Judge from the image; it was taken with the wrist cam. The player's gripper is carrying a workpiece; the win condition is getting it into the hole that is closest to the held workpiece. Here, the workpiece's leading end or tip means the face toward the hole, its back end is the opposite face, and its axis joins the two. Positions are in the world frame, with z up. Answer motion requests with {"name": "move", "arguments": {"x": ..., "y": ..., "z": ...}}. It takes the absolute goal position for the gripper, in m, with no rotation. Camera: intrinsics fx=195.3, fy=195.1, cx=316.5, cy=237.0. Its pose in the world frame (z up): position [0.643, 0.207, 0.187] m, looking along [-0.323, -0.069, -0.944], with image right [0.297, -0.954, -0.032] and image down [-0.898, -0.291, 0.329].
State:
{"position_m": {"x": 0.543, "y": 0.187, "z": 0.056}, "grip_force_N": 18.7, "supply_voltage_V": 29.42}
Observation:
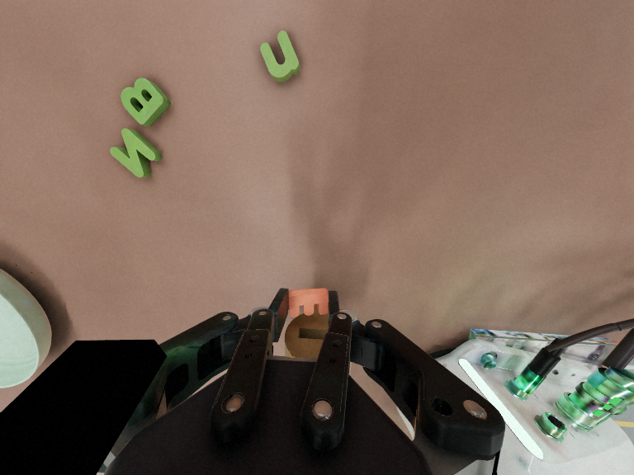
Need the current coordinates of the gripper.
{"x": 0.543, "y": 0.187, "z": 0.056}

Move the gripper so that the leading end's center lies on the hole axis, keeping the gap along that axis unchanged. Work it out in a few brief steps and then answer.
Now at {"x": 0.543, "y": 0.187, "z": 0.056}
Move by {"x": 0.002, "y": -0.010, "z": 0.009}
x: 0.543 + 0.002 = 0.545
y: 0.187 - 0.010 = 0.177
z: 0.056 + 0.009 = 0.065
So: {"name": "move", "arguments": {"x": 0.545, "y": 0.177, "z": 0.065}}

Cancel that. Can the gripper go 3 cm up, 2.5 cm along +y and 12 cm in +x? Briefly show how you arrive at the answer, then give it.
Now at {"x": 0.543, "y": 0.187, "z": 0.056}
Move by {"x": 0.120, "y": 0.025, "z": 0.030}
x: 0.543 + 0.120 = 0.663
y: 0.187 + 0.025 = 0.212
z: 0.056 + 0.030 = 0.086
So: {"name": "move", "arguments": {"x": 0.663, "y": 0.212, "z": 0.086}}

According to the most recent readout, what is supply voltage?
29.42 V
